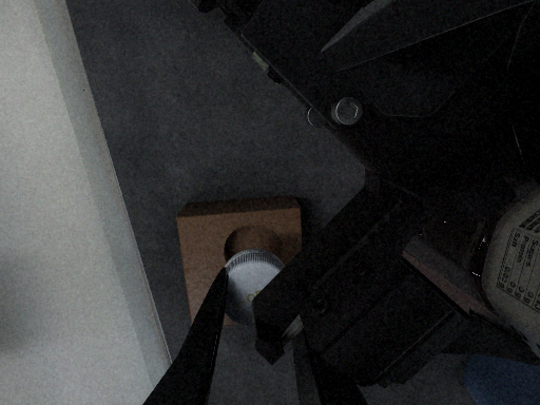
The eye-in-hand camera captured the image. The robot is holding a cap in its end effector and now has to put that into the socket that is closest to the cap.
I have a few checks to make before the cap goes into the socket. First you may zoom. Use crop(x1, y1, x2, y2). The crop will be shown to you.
crop(190, 200, 320, 330)
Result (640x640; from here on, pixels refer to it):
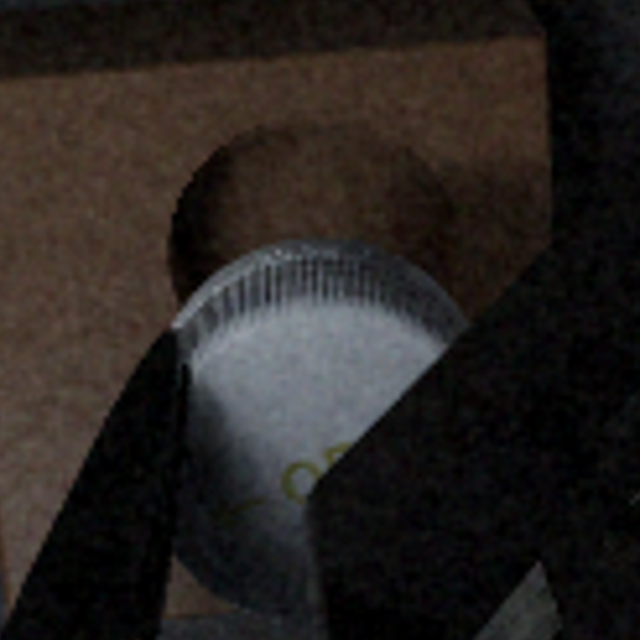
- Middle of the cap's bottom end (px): (319, 391)
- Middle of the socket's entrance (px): (314, 253)
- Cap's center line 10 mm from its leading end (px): (322, 440)
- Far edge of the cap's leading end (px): (327, 541)
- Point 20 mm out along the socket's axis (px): (319, 334)
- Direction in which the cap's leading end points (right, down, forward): [-0.08, -0.18, 0.98]
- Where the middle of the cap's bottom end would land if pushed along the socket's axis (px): (312, 255)
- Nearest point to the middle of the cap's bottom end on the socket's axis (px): (322, 389)
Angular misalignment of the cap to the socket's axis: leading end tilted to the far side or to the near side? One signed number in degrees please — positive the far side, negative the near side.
4.2
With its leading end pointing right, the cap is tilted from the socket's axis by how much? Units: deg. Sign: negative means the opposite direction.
-0.5
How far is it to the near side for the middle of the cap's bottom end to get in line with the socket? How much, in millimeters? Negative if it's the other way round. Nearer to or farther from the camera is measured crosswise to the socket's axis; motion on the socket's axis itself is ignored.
0.2
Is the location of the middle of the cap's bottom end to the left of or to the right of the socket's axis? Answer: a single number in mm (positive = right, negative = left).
-0.3
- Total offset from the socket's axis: 0.3 mm
